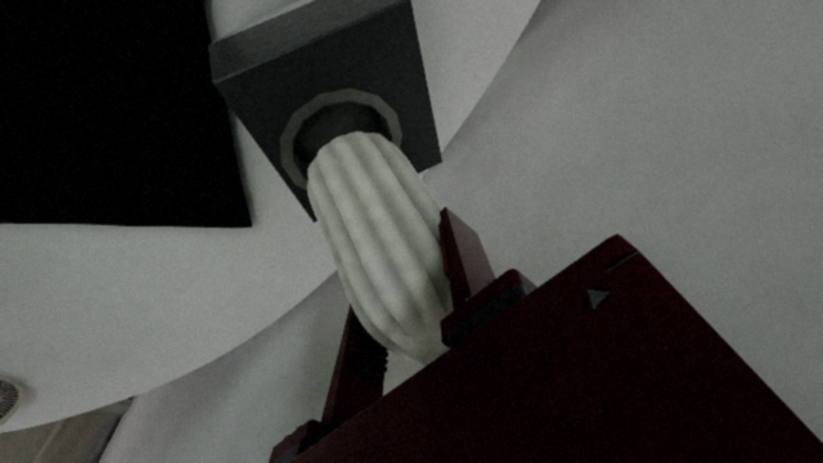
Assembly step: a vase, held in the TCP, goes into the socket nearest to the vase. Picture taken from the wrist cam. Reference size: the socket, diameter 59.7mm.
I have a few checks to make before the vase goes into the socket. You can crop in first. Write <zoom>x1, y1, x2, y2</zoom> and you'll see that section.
<zoom>160, 0, 500, 340</zoom>
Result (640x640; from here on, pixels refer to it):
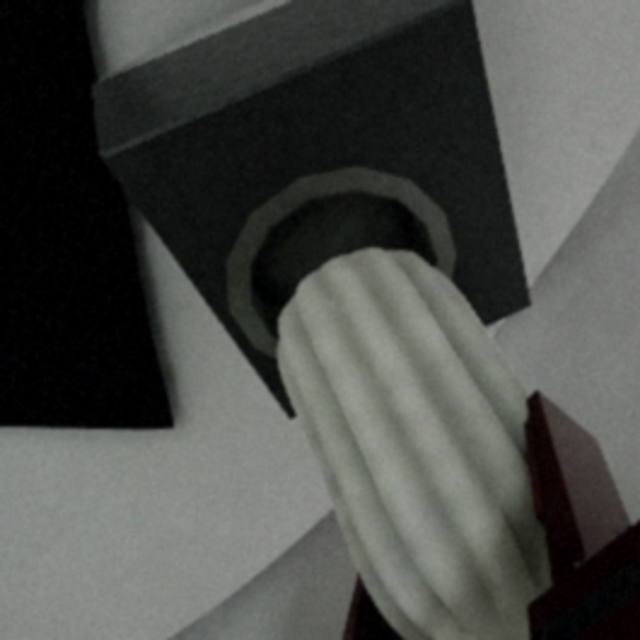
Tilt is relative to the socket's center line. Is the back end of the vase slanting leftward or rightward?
It slants rightward.
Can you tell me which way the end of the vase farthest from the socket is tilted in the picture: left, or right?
Right
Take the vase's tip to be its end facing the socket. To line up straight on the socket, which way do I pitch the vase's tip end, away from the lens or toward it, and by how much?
Away from the lens, 9°
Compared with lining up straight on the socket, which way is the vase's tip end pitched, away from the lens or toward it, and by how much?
Toward the lens, 9°
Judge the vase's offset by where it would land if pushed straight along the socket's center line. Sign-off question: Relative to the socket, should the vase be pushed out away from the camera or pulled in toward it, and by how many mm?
In toward the camera, 5 mm
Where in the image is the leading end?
(356, 306)
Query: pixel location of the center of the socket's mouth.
(347, 281)
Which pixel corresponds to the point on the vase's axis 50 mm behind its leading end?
(422, 429)
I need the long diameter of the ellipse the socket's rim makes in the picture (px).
191 px
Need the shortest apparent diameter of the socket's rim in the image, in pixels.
160 px
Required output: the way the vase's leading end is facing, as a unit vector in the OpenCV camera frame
[-0.45, -0.76, 0.46]
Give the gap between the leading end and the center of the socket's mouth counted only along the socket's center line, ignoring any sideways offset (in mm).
7 mm
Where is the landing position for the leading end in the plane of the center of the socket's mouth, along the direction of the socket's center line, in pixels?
(349, 293)
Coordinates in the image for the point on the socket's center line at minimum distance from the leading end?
(353, 293)
